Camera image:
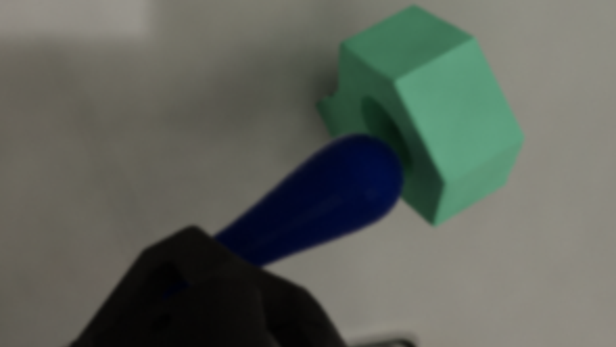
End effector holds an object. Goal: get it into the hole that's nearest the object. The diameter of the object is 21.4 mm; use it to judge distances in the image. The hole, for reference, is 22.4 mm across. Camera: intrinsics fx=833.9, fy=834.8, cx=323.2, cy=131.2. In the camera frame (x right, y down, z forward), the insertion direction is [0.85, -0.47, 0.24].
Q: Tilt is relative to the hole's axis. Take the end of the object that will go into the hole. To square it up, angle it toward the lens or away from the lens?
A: Away from the lens
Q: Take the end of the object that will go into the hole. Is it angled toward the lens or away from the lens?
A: Toward the lens
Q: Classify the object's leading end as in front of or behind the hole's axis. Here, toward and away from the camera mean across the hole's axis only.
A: In front
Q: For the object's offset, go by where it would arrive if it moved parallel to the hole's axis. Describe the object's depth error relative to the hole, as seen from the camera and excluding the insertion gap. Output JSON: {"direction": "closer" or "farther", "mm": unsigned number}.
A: {"direction": "closer", "mm": 11}
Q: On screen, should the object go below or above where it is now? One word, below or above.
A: above
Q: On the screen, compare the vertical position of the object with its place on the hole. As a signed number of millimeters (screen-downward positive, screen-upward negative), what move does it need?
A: -5 mm
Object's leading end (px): (397, 155)
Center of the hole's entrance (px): (386, 137)
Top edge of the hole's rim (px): (363, 96)
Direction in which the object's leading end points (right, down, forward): [0.86, -0.51, 0.03]
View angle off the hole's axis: 72°
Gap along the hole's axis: 3 mm
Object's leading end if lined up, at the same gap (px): (374, 143)
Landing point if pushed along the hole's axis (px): (409, 148)
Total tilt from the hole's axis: 13°
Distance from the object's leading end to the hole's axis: 12 mm
